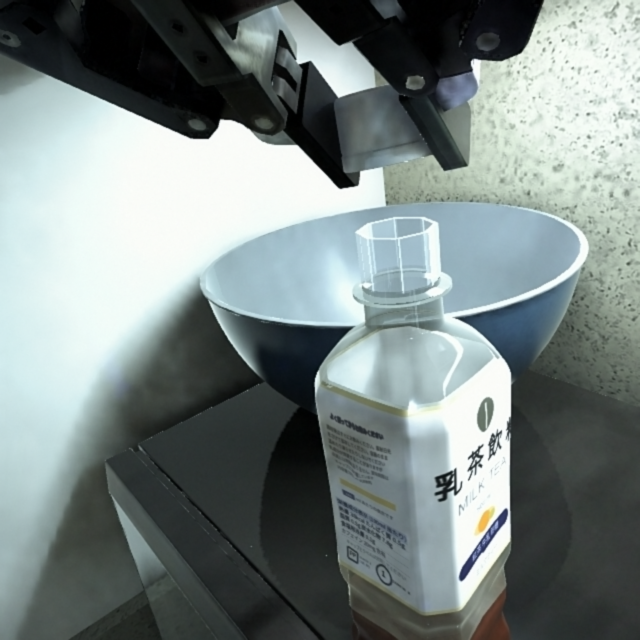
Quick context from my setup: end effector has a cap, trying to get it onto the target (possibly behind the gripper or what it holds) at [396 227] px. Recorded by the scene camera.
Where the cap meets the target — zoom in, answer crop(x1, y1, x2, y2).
crop(280, 10, 540, 270)
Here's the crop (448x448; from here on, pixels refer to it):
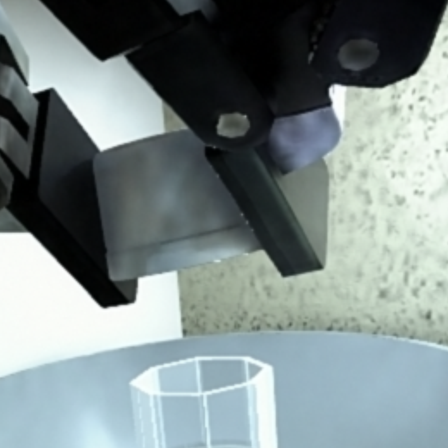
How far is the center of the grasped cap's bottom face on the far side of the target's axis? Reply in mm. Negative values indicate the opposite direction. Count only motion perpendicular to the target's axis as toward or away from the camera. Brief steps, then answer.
Leading end at (196, 260), target at (200, 374)
Gap along the axis ≈ 20.4 mm
Pushed straight on, it lands at (205, 371)
Its miss has a component of 2.7 px away from the camera
Scale that way ≈ 1.39 px/mm
Offset = 2.7 / 1.39 = 1.9 mm
Answer: 1.9
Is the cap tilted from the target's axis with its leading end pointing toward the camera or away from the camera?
Toward
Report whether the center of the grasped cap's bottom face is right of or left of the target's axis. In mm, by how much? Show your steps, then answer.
Leading end at (196, 260), target at (200, 374)
Gap along the axis ≈ 20.4 mm
Pushed straight on, it lands at (205, 371)
Its miss has a component of 4.8 px right
Scale that way ≈ 5.39 px/mm
Offset = 4.8 / 5.39 = 0.9 mm
Answer: Right, 0.9 mm
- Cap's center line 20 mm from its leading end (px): (176, 144)
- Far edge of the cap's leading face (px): (196, 255)
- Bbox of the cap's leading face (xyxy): [110, 241, 285, 281]
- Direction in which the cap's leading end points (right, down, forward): [0.21, 0.93, 0.30]
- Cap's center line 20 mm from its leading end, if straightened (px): (187, 142)
